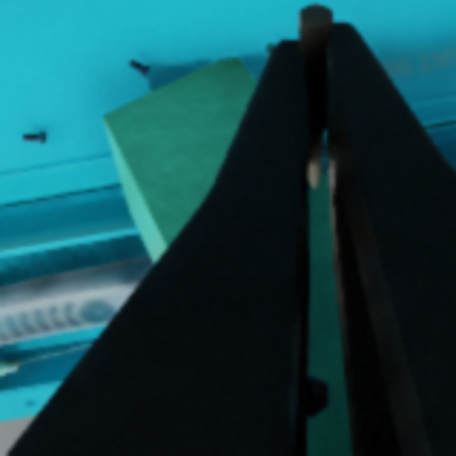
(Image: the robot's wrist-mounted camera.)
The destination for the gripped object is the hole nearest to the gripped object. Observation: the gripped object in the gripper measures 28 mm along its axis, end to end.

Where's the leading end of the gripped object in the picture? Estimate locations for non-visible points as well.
[314, 185]

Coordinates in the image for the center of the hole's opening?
[310, 396]

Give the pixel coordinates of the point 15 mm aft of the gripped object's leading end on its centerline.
[315, 96]

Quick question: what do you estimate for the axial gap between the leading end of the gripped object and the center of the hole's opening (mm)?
33

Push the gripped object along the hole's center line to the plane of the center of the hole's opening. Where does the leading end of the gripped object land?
[341, 348]

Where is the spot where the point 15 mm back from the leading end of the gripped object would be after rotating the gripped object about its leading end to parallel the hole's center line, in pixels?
[299, 97]

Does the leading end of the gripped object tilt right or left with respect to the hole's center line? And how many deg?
7° left

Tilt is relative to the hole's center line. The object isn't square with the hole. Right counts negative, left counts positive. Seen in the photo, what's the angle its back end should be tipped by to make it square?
7°

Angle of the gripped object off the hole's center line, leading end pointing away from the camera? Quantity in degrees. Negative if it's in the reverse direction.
+1

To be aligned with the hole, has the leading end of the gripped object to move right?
No

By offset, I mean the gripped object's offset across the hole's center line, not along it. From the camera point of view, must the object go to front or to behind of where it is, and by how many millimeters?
To front, 5 mm

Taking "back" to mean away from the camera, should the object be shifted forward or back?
forward
